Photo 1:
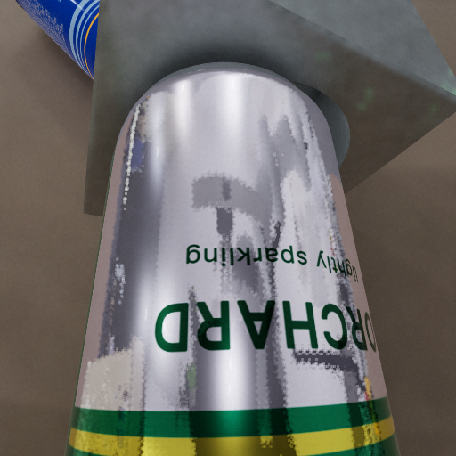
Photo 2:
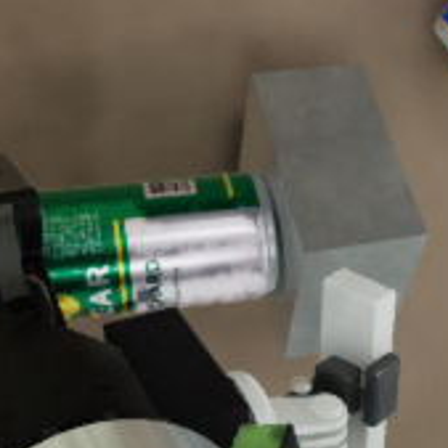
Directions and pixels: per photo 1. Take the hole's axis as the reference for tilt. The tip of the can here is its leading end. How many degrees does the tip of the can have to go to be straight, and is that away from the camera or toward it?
3°, away from the camera

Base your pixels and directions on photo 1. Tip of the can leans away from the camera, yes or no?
No

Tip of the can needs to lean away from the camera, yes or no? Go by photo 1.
Yes

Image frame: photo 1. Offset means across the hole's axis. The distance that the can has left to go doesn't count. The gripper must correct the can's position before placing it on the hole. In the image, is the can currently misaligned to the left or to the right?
To the left

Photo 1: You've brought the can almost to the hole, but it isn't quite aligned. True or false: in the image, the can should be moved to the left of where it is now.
False

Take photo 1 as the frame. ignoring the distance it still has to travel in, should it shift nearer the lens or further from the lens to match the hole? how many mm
further from the lens, 13.1 mm
